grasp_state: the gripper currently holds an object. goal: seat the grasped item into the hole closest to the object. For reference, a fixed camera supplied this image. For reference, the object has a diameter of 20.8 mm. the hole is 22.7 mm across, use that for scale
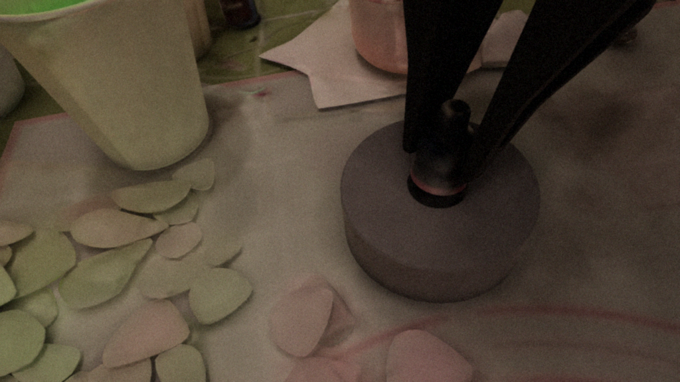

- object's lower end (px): (438, 176)
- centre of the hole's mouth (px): (437, 183)
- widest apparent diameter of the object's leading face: 57 px
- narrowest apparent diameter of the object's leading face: 37 px
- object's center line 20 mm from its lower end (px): (449, 133)
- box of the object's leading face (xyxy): [410, 158, 466, 196]
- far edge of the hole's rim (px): (440, 161)
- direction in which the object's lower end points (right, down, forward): [-0.05, 0.72, 0.69]
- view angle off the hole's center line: 38°
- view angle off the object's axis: 50°
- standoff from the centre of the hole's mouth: 3.6 mm
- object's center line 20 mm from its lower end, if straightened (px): (443, 139)
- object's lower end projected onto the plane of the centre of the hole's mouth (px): (437, 182)
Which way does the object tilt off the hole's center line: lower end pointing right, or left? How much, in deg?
5° left
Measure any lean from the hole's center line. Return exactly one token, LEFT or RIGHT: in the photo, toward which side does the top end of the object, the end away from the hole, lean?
RIGHT
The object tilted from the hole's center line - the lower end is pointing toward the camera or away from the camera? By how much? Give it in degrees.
10° toward
